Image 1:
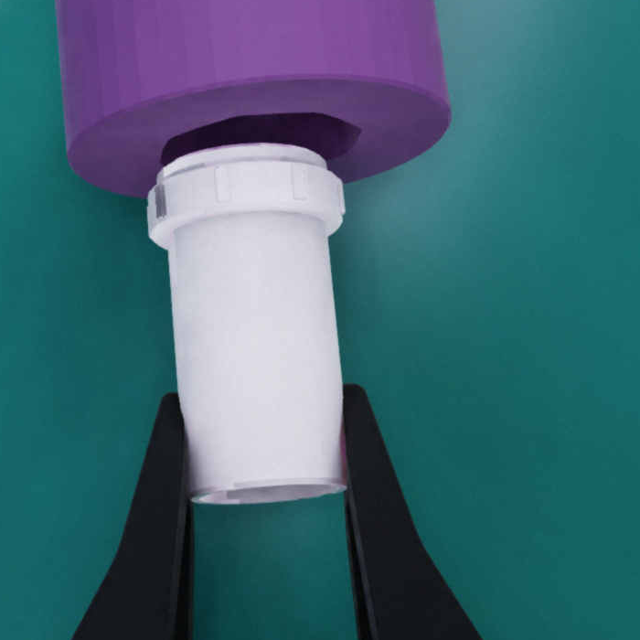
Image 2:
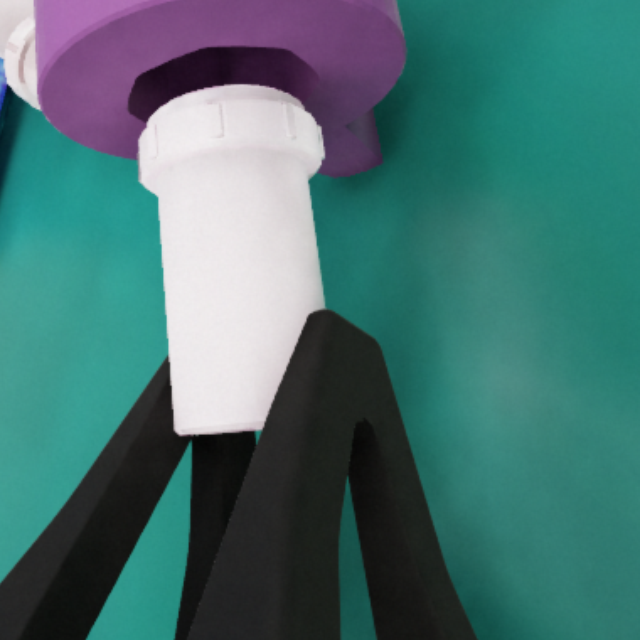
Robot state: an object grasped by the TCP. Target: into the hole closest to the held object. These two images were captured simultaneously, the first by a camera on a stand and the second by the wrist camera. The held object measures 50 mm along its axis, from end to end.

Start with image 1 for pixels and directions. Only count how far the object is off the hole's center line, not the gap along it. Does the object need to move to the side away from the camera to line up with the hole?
No
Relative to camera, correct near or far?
Near
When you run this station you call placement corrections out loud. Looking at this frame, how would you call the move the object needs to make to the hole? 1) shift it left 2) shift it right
2
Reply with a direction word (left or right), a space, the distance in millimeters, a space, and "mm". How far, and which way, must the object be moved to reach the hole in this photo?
right 3 mm
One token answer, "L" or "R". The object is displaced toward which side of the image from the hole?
L
